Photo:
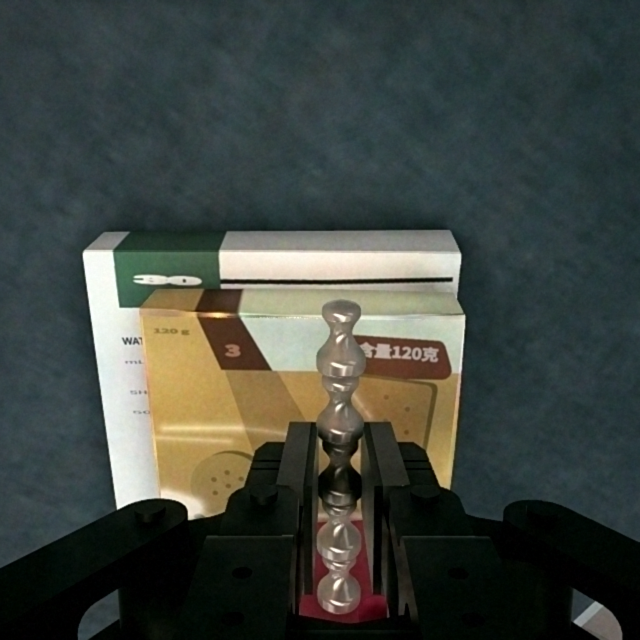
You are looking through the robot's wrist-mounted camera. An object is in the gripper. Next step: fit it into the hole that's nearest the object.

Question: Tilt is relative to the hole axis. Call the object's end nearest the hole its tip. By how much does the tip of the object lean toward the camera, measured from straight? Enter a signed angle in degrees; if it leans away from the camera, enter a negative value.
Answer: 2.5°
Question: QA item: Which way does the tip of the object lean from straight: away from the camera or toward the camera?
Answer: The tip leans 2.5° toward the camera.
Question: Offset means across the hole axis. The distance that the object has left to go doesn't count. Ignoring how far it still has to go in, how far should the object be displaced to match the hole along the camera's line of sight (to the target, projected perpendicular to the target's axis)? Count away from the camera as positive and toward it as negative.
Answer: +2.2 mm
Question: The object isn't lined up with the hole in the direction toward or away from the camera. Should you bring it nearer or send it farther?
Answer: Farther
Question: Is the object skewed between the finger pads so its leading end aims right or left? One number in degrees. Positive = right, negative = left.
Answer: -0.1
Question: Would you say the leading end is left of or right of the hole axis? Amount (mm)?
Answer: 10.9 mm left
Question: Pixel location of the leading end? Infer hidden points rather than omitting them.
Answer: x=338, y=600
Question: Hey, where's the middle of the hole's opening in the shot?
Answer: x=381, y=614
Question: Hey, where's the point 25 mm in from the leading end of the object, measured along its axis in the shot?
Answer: x=339, y=518
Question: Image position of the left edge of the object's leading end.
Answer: x=317, y=598
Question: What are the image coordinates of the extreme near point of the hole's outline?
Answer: x=381, y=633
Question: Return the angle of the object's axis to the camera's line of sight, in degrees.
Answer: 46.9
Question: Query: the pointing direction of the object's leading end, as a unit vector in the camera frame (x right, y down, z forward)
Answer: [0.00, 0.94, 0.35]
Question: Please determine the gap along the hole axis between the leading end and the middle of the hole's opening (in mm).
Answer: 6.3
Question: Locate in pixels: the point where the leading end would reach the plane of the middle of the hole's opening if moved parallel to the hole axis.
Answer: x=338, y=618
